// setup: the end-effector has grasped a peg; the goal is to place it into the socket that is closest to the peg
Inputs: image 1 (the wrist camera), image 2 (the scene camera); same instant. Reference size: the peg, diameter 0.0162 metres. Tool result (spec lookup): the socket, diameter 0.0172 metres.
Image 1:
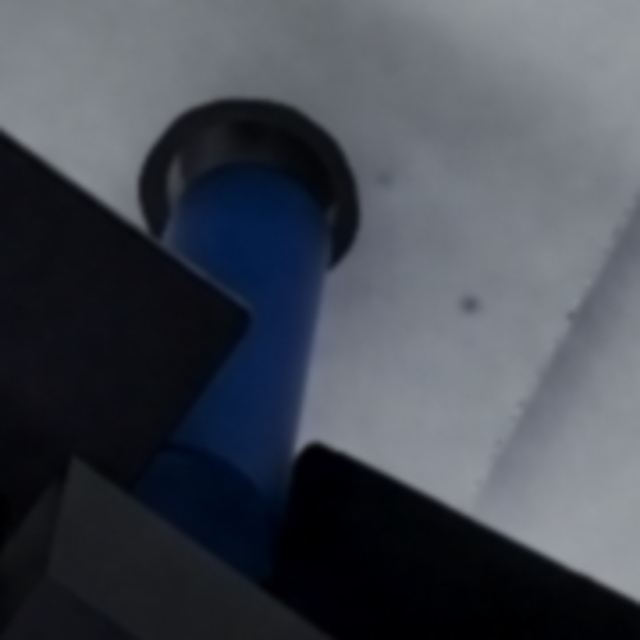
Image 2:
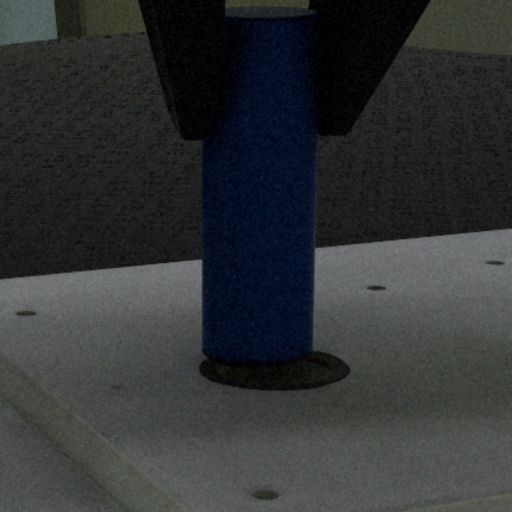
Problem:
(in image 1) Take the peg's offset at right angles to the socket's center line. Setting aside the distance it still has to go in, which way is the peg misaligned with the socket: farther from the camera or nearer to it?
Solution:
Farther
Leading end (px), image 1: (250, 235)
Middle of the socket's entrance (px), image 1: (250, 198)
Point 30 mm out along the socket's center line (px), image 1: (203, 361)
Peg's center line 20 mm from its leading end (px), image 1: (223, 340)
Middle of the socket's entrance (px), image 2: (274, 368)
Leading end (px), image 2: (257, 353)
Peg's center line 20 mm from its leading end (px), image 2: (258, 219)
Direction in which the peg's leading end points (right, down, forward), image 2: [0.01, 0.95, 0.31]
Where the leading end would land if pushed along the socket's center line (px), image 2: (257, 364)
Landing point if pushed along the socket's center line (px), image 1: (252, 226)

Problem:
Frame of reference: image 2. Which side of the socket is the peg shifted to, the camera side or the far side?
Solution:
The far side, 2 mm.
